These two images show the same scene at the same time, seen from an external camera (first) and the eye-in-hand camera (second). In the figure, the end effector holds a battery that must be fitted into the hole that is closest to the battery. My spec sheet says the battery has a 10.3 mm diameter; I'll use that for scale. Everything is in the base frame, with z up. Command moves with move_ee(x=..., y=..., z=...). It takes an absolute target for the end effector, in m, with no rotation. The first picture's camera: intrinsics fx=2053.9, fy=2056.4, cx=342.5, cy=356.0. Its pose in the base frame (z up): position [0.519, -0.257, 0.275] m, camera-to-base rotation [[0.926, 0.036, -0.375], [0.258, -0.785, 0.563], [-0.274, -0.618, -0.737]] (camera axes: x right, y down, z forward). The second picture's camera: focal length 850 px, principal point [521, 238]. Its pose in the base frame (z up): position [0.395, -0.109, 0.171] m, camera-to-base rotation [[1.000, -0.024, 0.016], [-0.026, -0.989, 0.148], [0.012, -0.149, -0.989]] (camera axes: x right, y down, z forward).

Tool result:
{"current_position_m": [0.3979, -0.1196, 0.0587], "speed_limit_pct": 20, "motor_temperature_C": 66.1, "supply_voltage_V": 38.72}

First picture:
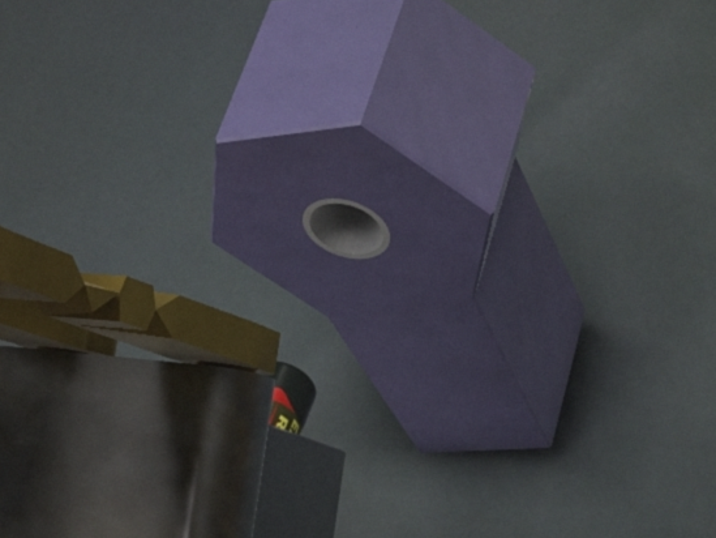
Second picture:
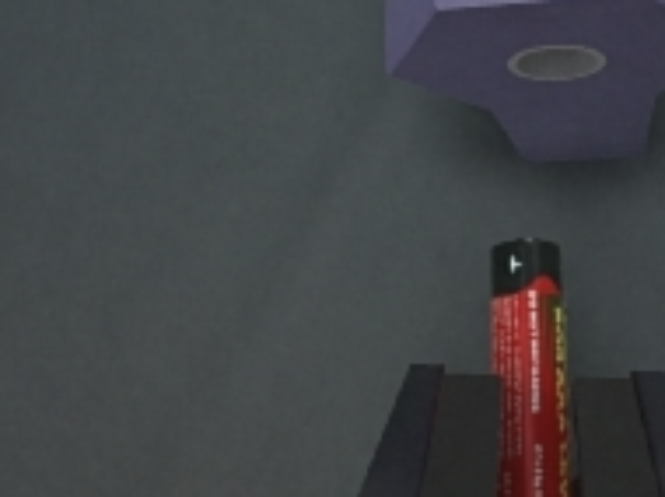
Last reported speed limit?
20%
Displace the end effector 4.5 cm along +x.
move_ee(x=0.4429, y=-0.1196, z=0.0587)
